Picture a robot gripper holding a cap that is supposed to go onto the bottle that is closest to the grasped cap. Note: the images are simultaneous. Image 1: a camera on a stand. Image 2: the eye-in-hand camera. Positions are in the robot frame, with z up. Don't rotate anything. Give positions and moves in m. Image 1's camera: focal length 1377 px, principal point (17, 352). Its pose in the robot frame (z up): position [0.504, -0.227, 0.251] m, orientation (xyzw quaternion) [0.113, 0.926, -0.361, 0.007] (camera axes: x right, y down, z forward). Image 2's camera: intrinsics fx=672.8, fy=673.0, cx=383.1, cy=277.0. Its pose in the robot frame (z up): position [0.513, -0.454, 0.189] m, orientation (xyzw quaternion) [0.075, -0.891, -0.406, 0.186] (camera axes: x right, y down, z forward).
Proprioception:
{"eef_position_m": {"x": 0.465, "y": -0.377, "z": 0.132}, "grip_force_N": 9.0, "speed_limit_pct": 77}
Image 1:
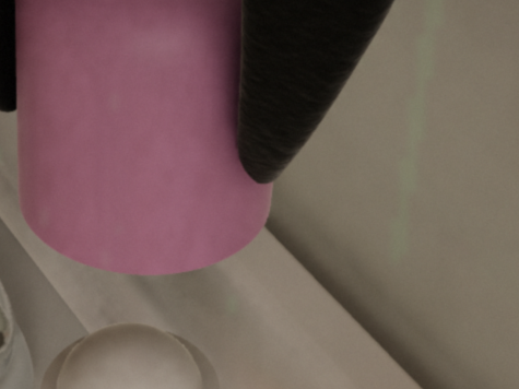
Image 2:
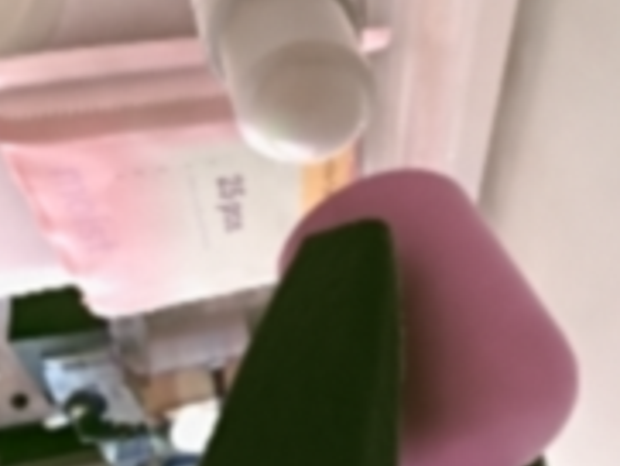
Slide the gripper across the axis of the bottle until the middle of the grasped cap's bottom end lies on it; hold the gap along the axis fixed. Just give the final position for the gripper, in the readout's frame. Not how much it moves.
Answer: {"x": 0.469, "y": -0.377, "z": 0.132}

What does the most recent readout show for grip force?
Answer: 9.0 N
